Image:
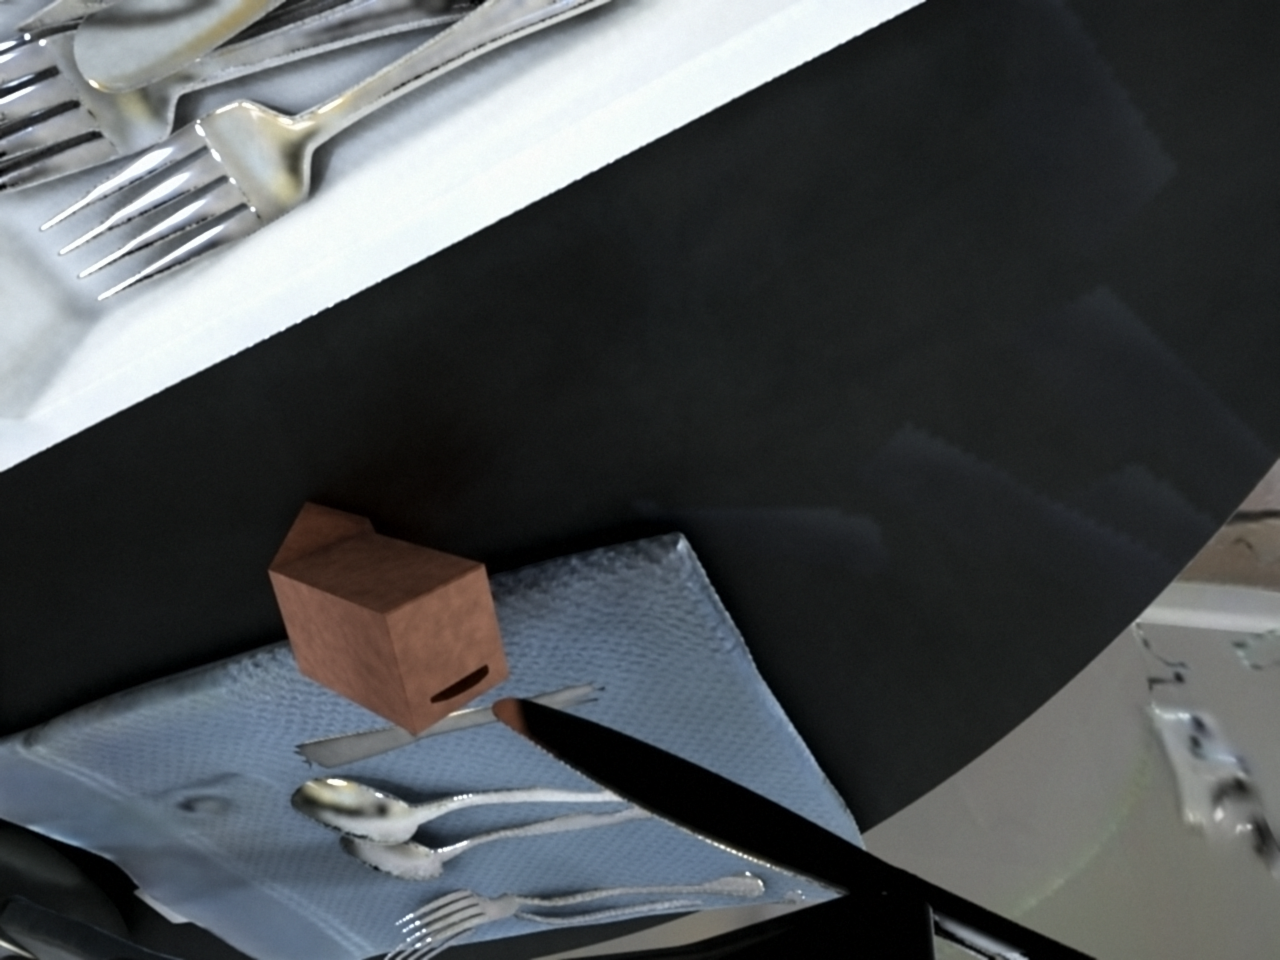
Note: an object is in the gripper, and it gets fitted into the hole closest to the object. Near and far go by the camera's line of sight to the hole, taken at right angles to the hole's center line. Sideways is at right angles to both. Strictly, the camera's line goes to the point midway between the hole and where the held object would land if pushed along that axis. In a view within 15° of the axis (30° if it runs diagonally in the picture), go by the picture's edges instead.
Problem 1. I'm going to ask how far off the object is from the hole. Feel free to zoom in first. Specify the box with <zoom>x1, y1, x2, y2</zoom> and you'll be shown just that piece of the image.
<zoom>390, 570, 700, 880</zoom>
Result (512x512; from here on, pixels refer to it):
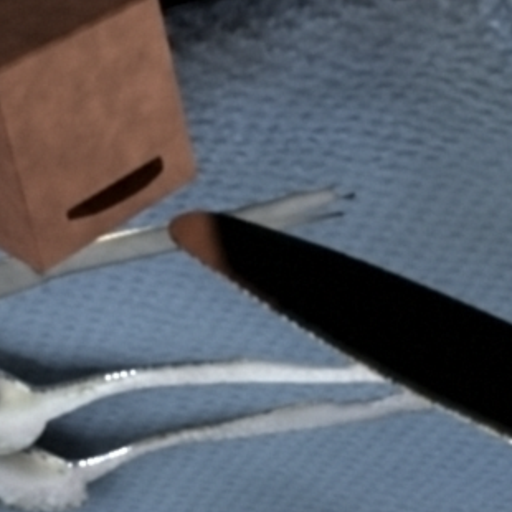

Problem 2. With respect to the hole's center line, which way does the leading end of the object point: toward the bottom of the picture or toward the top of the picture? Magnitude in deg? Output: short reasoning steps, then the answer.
Leading end at (175, 218)
50 mm back along its center line: (401, 327)
If it were straight, that would be at (403, 319)
The difference has a component of 8.3 px toward the bottom of the picture
At about 7.65 px/mm, that's 8.3 / 7.65 = 1.1 mm
Its back end leans asin(1.1 / 50) = 1° that way, so its leading end points toward the top of the picture
=> Up, 1 deg

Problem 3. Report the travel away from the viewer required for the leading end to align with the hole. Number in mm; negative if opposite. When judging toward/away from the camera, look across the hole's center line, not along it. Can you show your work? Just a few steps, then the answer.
Leading end at (175, 218), hole at (117, 192)
Gap along the axis ≈ 3.7 mm
Pushed straight in, it lands at (161, 212)
Its miss has a component of 48.4 px away from the viewer
Scale that way ≈ 4.76 px/mm
Offset = 48.4 / 4.76 = 10.2 mm
=> -10.2
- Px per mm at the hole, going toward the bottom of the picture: 6.7
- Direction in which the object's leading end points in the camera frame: [-0.72, -0.13, 0.68]
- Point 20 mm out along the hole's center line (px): (198, 228)
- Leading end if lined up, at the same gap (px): (131, 199)
